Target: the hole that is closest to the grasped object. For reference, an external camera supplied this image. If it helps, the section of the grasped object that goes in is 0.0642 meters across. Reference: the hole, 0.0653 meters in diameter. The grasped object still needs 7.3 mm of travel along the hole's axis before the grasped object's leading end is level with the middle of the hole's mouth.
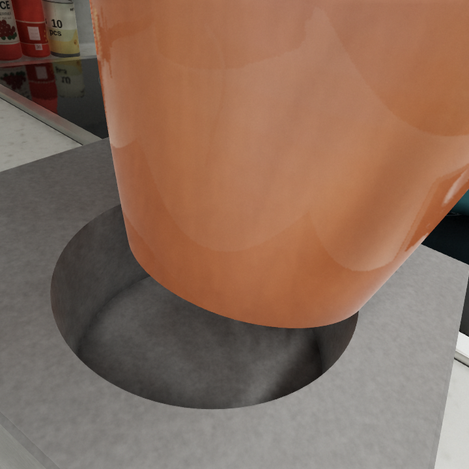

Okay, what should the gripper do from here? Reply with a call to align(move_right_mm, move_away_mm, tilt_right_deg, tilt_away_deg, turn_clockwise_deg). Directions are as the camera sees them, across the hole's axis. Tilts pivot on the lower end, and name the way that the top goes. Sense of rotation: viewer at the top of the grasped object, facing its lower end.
align(-7.3, 1.2, -5, -11, 0)
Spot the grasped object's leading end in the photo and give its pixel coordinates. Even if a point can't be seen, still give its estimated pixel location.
(252, 249)
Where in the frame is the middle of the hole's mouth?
(215, 265)
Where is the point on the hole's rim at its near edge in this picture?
(186, 407)
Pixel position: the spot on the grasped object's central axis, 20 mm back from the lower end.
(278, 158)
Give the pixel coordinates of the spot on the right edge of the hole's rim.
(356, 286)
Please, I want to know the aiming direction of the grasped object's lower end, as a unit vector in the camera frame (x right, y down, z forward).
[-0.26, 0.87, 0.42]
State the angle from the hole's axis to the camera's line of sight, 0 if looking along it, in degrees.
47.5
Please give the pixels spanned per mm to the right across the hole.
4.5
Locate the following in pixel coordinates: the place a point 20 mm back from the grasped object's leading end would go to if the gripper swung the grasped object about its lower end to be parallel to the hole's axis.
(268, 163)
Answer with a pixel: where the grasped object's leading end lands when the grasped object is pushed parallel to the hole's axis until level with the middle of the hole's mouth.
(247, 274)
